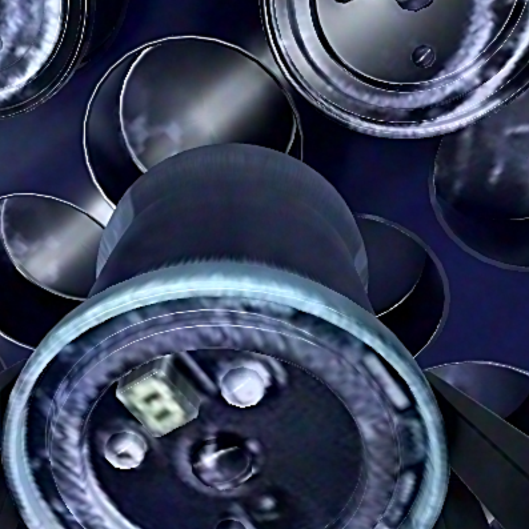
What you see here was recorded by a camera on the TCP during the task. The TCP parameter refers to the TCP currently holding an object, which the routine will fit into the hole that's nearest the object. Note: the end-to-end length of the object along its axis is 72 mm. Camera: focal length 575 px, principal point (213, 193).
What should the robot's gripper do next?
Swing the object's rear end 4° left and 6° away from the camera, pivoting on its leading end. Shift the object 2.3 cm left and 0.9 cm towards the camera. Then push it straight in.
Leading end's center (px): (231, 263)
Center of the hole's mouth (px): (190, 150)
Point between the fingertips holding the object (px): (224, 390)
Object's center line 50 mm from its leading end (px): (225, 385)
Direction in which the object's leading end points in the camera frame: [0.05, -0.36, 0.93]
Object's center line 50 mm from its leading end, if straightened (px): (202, 399)
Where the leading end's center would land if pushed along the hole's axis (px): (246, 195)
